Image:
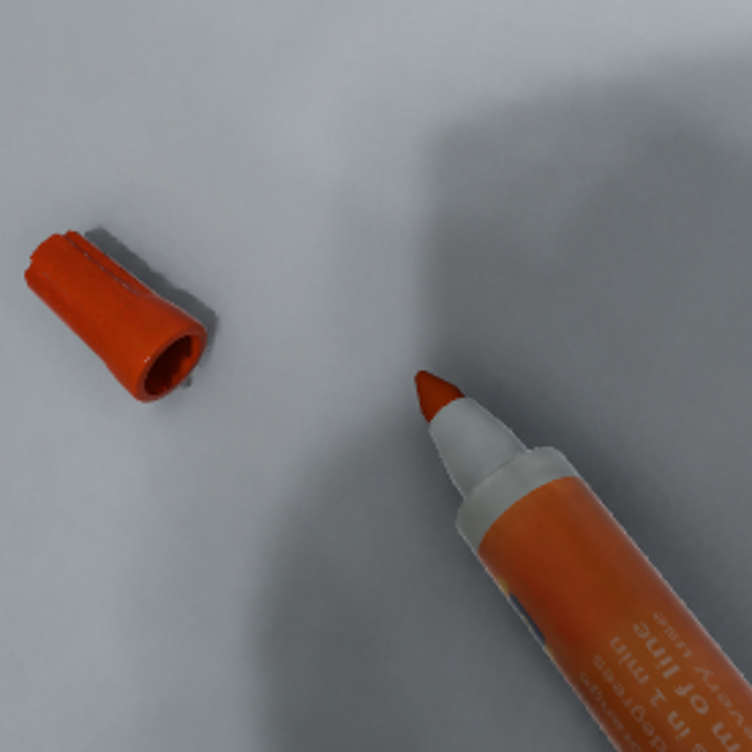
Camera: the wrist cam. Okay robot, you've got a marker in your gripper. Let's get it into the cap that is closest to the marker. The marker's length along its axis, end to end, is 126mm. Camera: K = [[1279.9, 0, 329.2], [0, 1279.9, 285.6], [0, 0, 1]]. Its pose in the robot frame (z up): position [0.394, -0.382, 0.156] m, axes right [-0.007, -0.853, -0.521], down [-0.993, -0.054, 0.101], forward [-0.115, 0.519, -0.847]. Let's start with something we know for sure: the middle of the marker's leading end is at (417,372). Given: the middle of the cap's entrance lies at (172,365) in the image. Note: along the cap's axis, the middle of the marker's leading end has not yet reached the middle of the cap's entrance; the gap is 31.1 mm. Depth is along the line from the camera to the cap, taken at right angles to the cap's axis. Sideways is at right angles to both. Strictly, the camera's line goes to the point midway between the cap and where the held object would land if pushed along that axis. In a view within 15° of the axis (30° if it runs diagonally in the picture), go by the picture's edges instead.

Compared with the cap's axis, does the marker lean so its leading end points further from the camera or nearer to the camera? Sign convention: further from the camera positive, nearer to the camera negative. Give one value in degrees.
+13

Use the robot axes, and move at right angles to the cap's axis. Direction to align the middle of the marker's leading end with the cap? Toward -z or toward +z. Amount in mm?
+z, 5.8 mm

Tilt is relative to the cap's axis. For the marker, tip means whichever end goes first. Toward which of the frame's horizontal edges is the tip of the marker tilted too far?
Toward the top edge

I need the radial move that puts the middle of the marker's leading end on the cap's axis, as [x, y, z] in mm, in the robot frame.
[-18.1, 11.4, 5.8]

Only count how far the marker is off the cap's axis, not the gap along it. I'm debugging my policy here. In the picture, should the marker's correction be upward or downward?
Downward

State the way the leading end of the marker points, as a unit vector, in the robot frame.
[0.58, 0.75, -0.30]

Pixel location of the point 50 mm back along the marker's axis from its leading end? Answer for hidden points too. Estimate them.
(650,674)

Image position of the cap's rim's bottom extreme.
(148,394)

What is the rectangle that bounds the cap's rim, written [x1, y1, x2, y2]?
[144, 334, 200, 395]

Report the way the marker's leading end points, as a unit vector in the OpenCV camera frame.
[-0.49, -0.65, 0.58]

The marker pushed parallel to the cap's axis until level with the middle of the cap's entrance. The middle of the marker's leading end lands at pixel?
(257,243)
